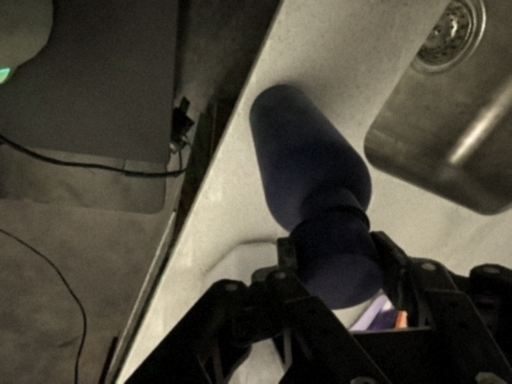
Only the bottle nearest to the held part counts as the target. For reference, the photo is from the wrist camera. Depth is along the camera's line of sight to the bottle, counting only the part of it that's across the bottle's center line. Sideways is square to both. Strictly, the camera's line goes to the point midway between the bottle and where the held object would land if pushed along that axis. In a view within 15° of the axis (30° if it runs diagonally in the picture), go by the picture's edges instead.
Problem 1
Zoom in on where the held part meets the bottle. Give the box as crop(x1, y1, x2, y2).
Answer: crop(210, 170, 390, 350)
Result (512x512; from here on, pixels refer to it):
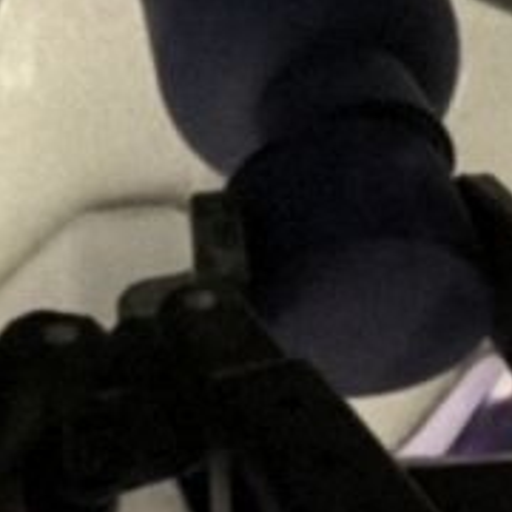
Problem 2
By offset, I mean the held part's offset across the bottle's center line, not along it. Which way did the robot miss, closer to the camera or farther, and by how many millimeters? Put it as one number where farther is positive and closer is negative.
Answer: -7.4 mm
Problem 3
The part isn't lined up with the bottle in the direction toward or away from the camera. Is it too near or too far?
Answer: Too near
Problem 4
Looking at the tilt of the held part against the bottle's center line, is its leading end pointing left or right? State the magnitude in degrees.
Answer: right, 7°
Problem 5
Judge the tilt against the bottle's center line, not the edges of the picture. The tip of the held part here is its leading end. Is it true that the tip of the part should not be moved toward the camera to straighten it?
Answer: Yes
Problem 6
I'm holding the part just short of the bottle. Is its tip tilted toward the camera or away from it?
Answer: Toward the camera.
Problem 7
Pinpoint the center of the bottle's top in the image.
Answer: (364, 177)
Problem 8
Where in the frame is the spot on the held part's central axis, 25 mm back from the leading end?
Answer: (362, 315)
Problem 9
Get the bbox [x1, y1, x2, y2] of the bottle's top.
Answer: [273, 98, 454, 248]
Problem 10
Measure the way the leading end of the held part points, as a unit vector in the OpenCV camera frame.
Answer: [-0.01, -0.61, 0.79]
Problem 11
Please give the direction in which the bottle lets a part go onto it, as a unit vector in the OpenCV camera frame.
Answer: [-0.08, -0.50, 0.86]
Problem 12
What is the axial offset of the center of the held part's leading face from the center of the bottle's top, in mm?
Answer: 11.7 mm
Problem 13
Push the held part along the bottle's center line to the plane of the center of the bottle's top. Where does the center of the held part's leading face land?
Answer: (318, 165)
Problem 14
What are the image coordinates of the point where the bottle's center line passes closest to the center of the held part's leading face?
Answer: (383, 214)
